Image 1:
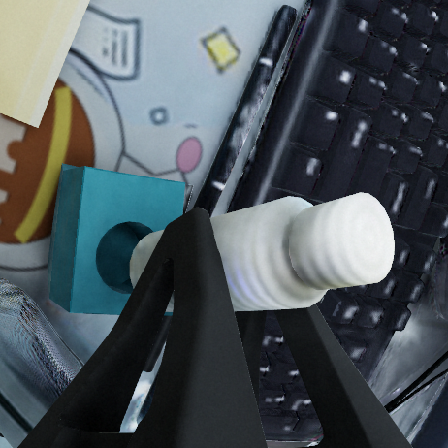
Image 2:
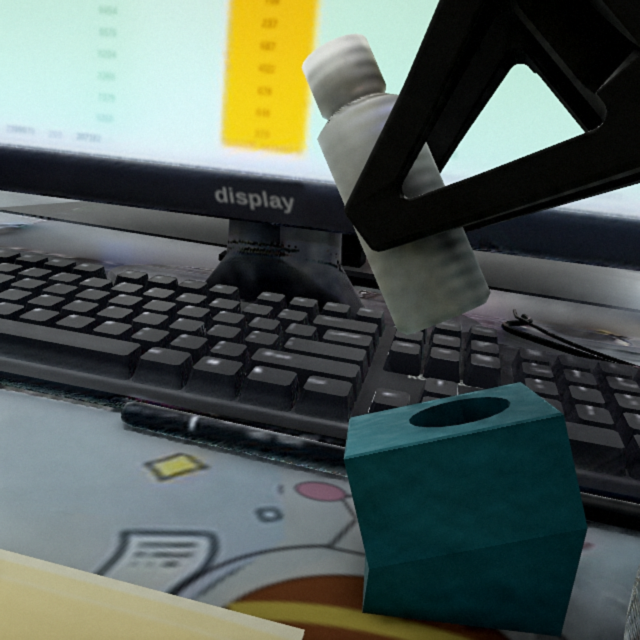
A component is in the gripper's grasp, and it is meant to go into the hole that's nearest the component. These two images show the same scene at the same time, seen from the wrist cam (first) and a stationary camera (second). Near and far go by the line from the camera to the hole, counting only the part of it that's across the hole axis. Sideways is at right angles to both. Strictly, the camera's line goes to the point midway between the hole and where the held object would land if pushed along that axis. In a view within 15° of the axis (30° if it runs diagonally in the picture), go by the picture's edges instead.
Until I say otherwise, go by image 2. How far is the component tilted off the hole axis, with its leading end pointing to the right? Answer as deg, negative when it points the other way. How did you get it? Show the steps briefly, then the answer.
Leading end at (446, 318)
50 mm back along its center line: (374, 150)
If it were straight, that would be at (406, 136)
The difference has a component of 34.0 px to the left
At about 3.75 px/mm, that's 34.0 / 3.75 = 9.1 mm
Its rear end leans asin(9.1 / 50) = 10° that way, so its leading end points to the right
Answer: 10
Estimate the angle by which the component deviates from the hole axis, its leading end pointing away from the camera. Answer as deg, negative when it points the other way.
-3
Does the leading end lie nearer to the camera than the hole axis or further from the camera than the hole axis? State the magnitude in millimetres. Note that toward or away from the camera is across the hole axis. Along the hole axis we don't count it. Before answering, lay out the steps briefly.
Image 2: leading end at (446, 318), hole at (458, 411)
Image 1: leading end at (163, 271), hole at (130, 258)
Let g be the gap along the axis, d the offset away from image 2's camera, and s the offset to the right in image 2
s ≈ 2.0 mm
In image 2 it looks 25.0 mm out along the axis: 0.97 g + 0.24 d = 25.0
In image 1 it looks 11.1 mm out along the axis: 0.41 g + 0.91 d + 0.05 s = 11.1
Solving: g = 25.6 mm, d = 0.5 mm
Answer: further, 0.5 mm
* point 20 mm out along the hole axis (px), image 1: (155, 263)
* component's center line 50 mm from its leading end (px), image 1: (272, 256)
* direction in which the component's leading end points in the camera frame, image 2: [0.38, 0.92, -0.03]
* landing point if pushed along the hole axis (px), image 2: (465, 409)
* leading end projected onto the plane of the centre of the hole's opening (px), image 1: (130, 263)
